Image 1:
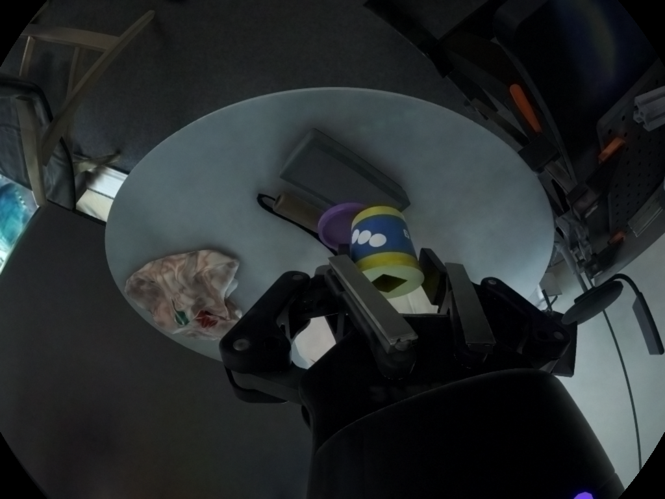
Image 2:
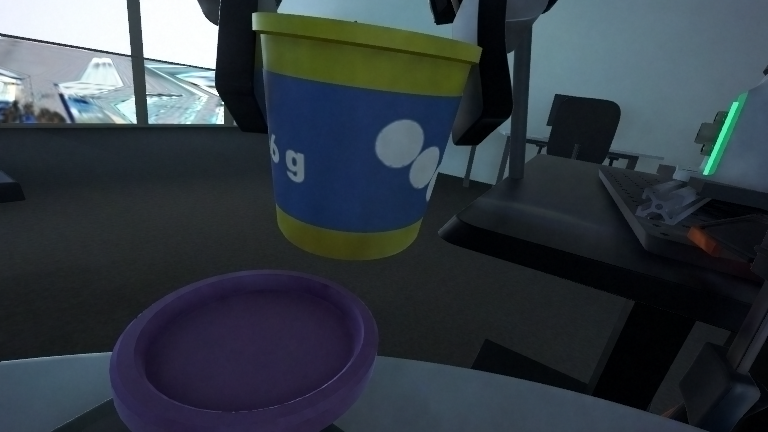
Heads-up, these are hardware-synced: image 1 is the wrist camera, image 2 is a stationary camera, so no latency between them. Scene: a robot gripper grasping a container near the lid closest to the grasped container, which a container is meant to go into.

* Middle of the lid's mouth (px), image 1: x=349, y=231
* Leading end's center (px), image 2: x=349, y=224
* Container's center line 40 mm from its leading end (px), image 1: x=384, y=273
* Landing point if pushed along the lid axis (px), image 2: x=343, y=274
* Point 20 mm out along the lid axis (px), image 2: x=264, y=238
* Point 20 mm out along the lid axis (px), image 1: x=351, y=250
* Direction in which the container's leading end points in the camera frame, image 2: [-0.13, 0.90, 0.41]

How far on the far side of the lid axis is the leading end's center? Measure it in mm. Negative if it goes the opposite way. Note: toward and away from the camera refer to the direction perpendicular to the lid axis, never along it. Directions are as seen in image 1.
-20

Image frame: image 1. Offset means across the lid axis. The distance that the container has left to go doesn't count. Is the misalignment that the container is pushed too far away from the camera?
No

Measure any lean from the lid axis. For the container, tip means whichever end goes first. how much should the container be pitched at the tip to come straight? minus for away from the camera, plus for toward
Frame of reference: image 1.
-6°
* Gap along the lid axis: 16 mm

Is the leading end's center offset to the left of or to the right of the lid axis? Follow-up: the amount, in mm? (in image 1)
Right, 22 mm

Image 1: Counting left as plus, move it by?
22 mm
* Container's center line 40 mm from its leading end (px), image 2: x=365, y=68
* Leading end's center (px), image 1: x=378, y=223
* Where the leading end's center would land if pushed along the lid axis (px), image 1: x=375, y=209
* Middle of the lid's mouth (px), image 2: x=261, y=323
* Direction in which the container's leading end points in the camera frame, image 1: [0.00, -0.83, 0.56]

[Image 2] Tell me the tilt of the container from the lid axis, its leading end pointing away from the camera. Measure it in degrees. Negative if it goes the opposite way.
6

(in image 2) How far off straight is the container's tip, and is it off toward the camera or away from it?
6°, away from the camera
